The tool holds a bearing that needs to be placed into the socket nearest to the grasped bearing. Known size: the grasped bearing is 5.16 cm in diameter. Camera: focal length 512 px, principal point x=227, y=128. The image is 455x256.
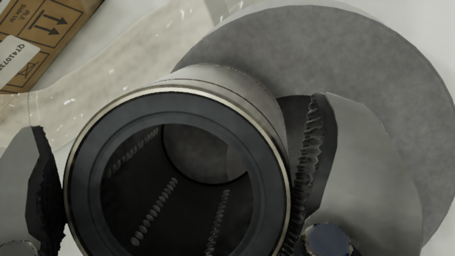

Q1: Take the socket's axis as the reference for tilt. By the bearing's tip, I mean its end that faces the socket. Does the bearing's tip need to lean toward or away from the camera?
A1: It needs to lean toward the camera.
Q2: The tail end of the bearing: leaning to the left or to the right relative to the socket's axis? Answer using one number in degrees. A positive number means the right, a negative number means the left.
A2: 0
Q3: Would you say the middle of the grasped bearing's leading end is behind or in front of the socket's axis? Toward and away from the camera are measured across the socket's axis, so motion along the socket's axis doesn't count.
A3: In front
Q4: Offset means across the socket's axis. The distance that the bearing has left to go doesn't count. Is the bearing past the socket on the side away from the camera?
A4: No
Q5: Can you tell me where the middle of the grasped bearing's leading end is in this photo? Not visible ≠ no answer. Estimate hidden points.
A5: x=212, y=135
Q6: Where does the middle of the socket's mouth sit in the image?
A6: x=298, y=165
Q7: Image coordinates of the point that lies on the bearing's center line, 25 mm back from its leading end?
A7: x=202, y=152
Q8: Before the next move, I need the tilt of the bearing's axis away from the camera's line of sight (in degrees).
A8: 14 degrees
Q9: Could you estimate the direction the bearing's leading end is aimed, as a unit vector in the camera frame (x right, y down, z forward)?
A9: [0.09, -0.19, 0.98]
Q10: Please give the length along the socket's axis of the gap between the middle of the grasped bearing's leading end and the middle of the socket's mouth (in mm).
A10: 6.0 mm
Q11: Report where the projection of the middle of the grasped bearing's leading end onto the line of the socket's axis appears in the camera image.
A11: x=298, y=171
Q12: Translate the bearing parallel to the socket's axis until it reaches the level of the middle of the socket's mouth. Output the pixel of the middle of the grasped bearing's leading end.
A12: x=214, y=130
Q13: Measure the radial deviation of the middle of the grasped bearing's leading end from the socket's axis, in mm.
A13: 33.2 mm
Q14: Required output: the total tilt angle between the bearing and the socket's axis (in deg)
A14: 8 degrees
